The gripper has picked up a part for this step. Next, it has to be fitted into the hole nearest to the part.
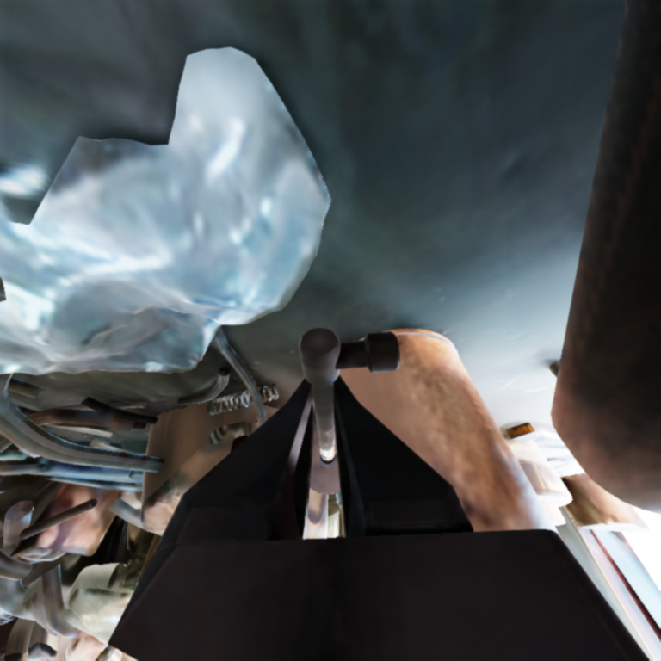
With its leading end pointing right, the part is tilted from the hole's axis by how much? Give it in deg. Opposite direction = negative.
2.5

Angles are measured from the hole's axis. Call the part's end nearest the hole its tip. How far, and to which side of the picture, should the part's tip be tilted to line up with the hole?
2.5° to the left

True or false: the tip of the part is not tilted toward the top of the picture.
True

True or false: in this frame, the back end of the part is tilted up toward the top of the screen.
True

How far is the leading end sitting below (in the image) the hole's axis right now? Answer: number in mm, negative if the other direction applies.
-7

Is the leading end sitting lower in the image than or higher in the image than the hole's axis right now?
higher
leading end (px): x=327, y=452
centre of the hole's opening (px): x=328, y=457
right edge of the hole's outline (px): x=336, y=457
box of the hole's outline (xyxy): [319, 447, 336, 468]
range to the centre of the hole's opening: 25.2 cm
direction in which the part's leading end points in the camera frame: [0.01, 0.69, 0.73]
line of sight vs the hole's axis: 6.4 deg

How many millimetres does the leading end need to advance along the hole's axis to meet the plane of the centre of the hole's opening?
Can't tell exactly from nearly end-on: about 11 to 37 mm. A side view would help.
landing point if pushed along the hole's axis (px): x=327, y=449
